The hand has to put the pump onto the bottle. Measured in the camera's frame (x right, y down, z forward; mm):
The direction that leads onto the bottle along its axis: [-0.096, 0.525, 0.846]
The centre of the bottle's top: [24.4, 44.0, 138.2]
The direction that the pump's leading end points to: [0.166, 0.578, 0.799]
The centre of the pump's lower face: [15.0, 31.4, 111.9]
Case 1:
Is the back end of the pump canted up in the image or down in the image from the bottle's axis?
Up
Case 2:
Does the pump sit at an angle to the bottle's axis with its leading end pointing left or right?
Right
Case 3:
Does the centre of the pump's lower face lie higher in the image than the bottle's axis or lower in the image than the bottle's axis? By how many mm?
Lower, 3.1 mm
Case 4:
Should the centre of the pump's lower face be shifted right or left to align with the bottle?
Right
